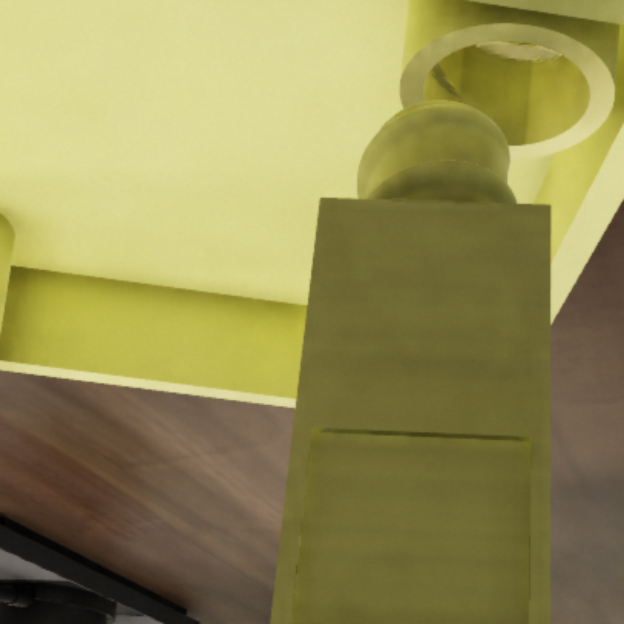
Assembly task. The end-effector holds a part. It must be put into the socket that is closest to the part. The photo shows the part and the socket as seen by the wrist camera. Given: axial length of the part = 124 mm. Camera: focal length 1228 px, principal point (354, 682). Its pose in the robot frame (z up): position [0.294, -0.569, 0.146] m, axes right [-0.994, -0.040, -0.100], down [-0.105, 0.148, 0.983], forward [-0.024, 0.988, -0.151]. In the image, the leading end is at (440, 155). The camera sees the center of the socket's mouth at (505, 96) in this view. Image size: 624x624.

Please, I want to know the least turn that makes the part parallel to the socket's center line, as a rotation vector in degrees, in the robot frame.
[-17, 1, 0]
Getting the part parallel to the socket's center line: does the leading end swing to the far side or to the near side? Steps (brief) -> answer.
If it were straight, the part would be seen about 58° from end-on
It's seen about 41° from end-on
Its rear end leans 58 - 41 = 17° to the near side, so its leading end points to the far side
Final answer: Near side
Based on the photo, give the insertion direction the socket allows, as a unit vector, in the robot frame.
[0.00, 0.00, -1.00]
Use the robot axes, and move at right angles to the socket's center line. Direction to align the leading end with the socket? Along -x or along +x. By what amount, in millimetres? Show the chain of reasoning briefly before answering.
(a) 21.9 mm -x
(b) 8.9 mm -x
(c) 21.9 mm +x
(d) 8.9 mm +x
Move right ≈ 8.9 mm, along [-1.00, -0.08, 0.00]
Move to the far side ≈ 0.1 mm, along [-0.08, 1.00, 0.00]
x: 8.9 × -1.0 + 0.1 × -0.08 = -8.9 mm
Final answer: b
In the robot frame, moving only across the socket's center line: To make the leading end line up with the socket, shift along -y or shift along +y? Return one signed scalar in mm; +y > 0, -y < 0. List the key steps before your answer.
Move right ≈ 8.9 mm, along [-1.00, -0.08, 0.00]
Move to the far side ≈ 0.1 mm, along [-0.08, 1.00, 0.00]
y: 8.9 × -0.08 + 0.1 × 1.0 = -0.6 mm
Final answer: -0.6
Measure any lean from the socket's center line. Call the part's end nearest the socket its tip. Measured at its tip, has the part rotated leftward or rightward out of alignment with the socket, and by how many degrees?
Leftward, 2°
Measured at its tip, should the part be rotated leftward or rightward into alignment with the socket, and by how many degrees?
Rightward, 2°
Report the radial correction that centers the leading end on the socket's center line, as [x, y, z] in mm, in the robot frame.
[-8.9, -0.6, 0.0]
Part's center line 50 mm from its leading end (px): (424, 427)
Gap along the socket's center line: 10.3 mm
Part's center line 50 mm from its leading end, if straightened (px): (408, 479)
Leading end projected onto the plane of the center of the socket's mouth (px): (446, 92)
